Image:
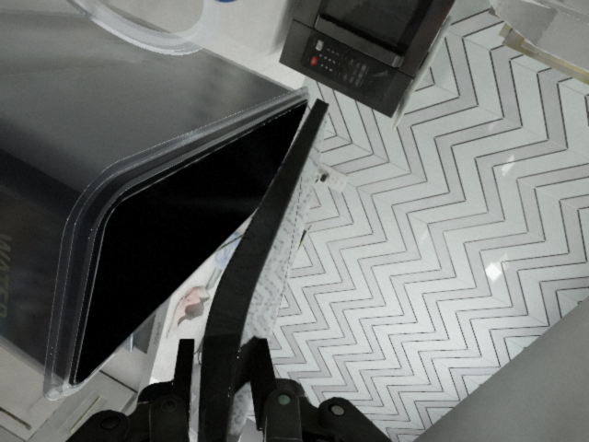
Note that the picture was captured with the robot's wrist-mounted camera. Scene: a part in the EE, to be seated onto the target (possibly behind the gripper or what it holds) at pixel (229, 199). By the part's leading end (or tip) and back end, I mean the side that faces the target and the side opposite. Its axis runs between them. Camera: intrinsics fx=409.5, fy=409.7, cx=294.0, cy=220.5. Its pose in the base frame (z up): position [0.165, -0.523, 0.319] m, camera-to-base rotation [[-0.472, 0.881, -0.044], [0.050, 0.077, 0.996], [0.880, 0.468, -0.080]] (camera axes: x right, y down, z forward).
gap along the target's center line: 4.23 cm

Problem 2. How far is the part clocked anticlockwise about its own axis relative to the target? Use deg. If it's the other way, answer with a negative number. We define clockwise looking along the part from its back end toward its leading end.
3.6

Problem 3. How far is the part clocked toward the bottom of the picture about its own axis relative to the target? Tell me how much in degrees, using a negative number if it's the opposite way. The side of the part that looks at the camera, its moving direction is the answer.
3.6

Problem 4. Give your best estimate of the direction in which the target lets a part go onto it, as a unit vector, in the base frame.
[0.00, 0.00, -1.00]

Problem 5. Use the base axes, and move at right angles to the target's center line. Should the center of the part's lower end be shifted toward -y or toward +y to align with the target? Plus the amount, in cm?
Unclear from this view: somewhere between 0.60 cm -y and 0.70 cm +y. A closer look or another angle would help.

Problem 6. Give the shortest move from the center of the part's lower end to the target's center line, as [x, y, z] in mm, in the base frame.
[-6.1, -0.3, 0.0]
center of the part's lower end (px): (276,234)
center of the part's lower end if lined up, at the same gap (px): (280,226)

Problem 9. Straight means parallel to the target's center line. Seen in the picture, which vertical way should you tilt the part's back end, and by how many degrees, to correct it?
Down, 15.3°

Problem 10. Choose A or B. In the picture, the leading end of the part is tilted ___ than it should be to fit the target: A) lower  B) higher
A
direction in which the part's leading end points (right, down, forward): [-0.97, -0.22, 0.07]

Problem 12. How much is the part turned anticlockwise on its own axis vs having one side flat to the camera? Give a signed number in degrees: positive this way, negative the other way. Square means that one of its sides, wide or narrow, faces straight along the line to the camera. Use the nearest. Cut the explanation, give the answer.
33.6
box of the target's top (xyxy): [58, 91, 314, 414]
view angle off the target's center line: 76.0 degrees
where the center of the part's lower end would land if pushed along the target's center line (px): (225,206)

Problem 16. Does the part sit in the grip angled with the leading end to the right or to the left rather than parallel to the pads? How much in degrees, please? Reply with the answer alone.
70.7 degrees left
